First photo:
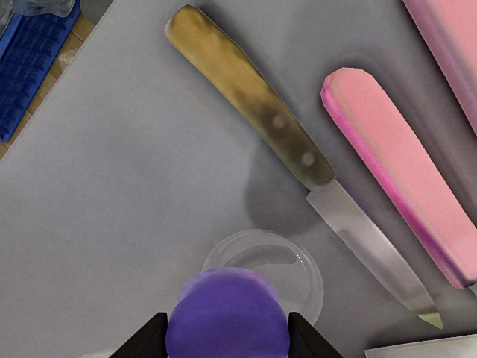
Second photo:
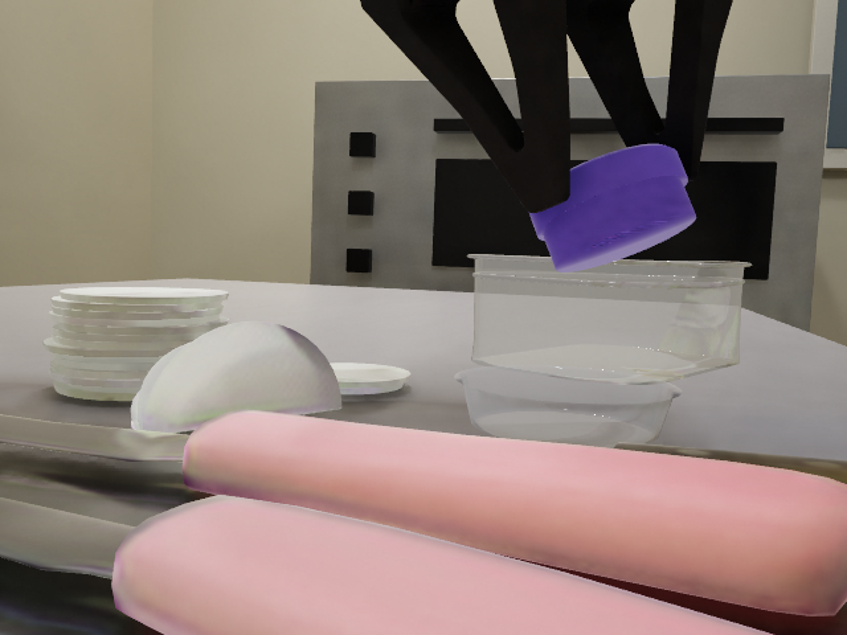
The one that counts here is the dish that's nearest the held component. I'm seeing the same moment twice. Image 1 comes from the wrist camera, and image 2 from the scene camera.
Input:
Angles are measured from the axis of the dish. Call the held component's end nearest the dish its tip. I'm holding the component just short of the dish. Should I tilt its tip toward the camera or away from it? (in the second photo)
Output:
Away from the camera.
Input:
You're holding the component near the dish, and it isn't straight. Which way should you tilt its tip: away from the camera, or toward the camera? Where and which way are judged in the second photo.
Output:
away
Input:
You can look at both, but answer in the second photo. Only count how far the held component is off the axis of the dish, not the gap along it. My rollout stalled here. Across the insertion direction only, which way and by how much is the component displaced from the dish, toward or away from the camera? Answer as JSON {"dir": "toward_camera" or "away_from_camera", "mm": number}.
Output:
{"dir": "toward_camera", "mm": 3.4}
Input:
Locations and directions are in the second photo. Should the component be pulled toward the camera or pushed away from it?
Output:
pushed
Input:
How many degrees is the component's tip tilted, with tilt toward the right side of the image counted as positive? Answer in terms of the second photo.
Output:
23°
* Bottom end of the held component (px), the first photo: [228, 303]
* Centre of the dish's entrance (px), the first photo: [259, 289]
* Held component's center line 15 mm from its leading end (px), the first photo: [227, 340]
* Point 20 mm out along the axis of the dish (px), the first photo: [254, 310]
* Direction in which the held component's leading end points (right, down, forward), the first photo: [-0.01, -0.49, 0.87]
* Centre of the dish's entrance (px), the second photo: [565, 382]
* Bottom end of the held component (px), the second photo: [624, 244]
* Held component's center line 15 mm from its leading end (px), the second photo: [604, 191]
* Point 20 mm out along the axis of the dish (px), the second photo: [569, 308]
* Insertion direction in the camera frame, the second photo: [-0.04, 1.00, 0.08]
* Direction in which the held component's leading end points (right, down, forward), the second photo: [0.31, 0.93, -0.18]
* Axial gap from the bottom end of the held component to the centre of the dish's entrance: 37.6 mm
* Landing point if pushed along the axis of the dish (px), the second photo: [616, 388]
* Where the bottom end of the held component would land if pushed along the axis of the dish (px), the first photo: [244, 265]
